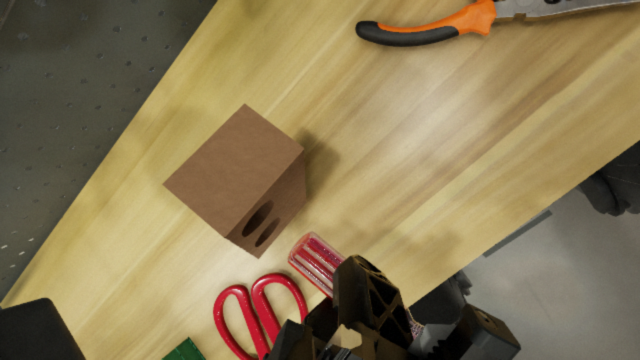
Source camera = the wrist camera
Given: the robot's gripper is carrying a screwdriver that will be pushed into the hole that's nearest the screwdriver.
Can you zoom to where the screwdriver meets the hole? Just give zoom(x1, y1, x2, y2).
zoom(230, 140, 390, 300)
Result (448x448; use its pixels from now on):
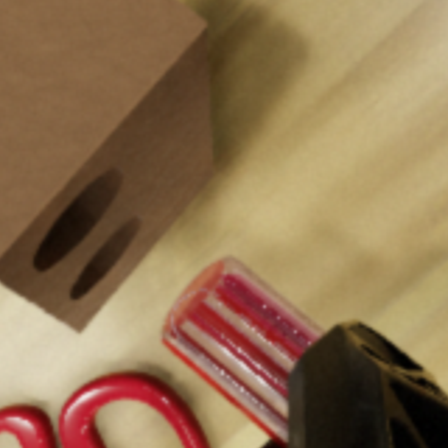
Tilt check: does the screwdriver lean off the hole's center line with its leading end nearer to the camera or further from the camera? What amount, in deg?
further, 7°
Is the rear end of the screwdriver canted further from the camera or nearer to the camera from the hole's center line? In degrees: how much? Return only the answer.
nearer, 7°
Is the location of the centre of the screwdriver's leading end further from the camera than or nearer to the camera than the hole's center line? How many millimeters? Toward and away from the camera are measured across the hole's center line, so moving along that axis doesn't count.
Can't tell exactly from this view: probably between 8.0 mm nearer and 2.0 mm further. A closer look or another angle would help.
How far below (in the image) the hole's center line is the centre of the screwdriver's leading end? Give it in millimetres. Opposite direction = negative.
-2.4
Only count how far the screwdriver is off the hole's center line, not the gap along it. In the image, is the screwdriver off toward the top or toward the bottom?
Top
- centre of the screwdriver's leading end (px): (191, 293)
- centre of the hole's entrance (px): (80, 218)
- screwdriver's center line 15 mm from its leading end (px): (251, 343)
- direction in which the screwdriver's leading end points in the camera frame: [-0.77, -0.56, 0.30]
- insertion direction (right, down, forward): [-0.78, -0.60, 0.18]
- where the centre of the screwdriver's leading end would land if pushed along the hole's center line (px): (87, 207)
